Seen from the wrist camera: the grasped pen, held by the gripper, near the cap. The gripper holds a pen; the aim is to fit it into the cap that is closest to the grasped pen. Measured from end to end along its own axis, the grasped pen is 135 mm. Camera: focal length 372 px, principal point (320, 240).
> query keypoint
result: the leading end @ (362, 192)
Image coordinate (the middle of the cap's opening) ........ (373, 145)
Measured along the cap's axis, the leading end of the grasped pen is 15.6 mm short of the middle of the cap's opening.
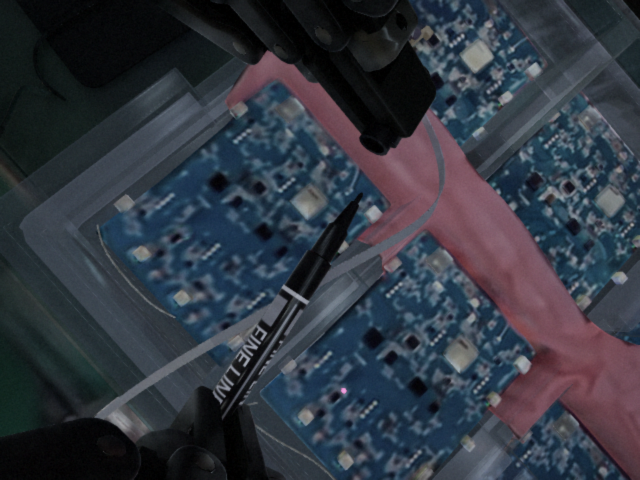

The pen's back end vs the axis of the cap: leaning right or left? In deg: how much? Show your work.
Leading end at (362, 192)
50 mm back along its center line: (278, 319)
If it were straight, that would be at (280, 320)
The difference has a component of 1.6 px left
At about 3.15 px/mm, that's 1.6 / 3.15 = 0.5 mm
Its back end leans asin(0.5 / 50) = 1° that way, so its leading end points right
=> left, 1°

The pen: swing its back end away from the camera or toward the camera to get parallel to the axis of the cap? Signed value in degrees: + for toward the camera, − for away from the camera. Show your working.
If it were straight, the pen would be seen about 71° from end-on
It's seen about 72° from end-on
Its back end leans 72 - 71 = 1° away from the camera, so its leading end points toward the camera
=> 1
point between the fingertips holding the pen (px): (205, 423)
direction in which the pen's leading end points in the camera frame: [0.55, -0.82, 0.14]
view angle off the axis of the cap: 65°
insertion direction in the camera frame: [0.54, -0.83, 0.16]
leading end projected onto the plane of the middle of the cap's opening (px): (385, 156)
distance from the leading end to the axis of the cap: 6.0 mm
